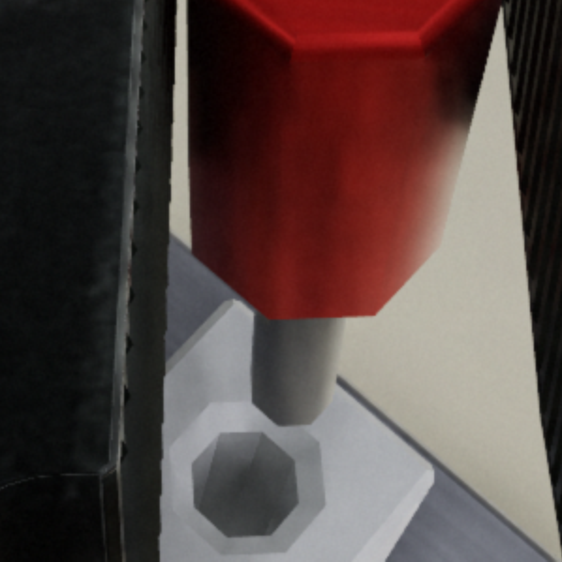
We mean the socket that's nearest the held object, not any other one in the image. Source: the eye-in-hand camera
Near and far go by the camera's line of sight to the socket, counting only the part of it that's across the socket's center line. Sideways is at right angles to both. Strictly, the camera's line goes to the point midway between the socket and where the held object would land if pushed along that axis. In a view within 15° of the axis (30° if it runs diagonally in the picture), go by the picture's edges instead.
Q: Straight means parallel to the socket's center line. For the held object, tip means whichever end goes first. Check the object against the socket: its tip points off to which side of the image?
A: Right
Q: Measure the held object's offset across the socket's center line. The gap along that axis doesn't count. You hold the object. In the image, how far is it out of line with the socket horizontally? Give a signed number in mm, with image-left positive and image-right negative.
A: -1.4 mm
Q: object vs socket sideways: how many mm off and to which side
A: 1.4 mm, right
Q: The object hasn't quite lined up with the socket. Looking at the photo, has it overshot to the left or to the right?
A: It has overshot to the right.
